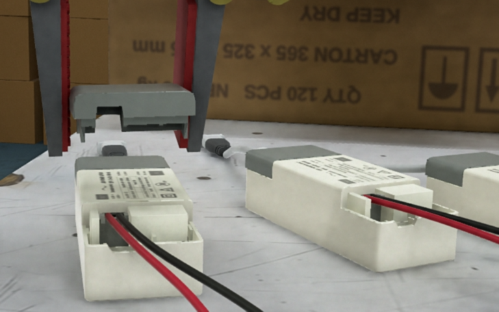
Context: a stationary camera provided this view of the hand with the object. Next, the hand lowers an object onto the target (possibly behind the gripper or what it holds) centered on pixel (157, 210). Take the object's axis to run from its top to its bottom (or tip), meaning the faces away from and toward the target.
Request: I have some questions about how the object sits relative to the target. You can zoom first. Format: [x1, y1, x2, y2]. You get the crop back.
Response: [0, 40, 210, 250]
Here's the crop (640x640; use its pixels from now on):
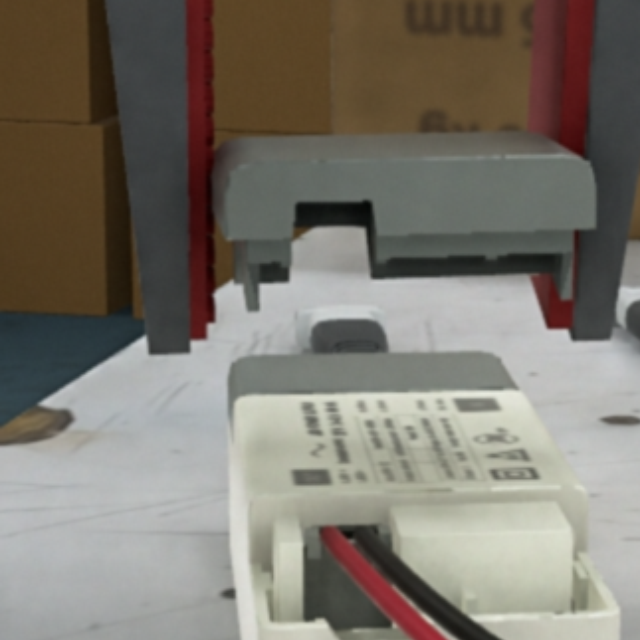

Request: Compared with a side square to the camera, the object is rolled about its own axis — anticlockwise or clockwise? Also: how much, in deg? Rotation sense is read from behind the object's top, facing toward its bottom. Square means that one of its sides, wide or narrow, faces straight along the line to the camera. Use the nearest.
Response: Anticlockwise, 7°

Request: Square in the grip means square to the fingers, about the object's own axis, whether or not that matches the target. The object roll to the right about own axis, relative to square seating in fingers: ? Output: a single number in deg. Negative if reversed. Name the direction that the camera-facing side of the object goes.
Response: 0

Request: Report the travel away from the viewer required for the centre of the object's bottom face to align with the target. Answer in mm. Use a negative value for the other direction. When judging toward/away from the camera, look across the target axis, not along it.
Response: 0.8

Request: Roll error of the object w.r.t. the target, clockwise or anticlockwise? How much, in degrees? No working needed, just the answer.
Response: Anticlockwise, 1°

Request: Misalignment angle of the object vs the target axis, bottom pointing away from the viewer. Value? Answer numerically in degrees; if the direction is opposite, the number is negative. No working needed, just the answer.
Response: -1

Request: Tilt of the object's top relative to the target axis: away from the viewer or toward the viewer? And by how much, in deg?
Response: Away, 1°

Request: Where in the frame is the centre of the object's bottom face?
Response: (399, 295)

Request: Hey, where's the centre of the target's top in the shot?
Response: (481, 517)

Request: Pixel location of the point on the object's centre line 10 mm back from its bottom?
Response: (398, 207)

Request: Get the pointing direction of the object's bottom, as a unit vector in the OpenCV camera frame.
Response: [-0.01, 0.98, 0.19]

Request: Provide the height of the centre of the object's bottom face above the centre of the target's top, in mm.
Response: 26.3 mm

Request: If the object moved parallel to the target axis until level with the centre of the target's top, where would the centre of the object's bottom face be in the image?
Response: (399, 519)
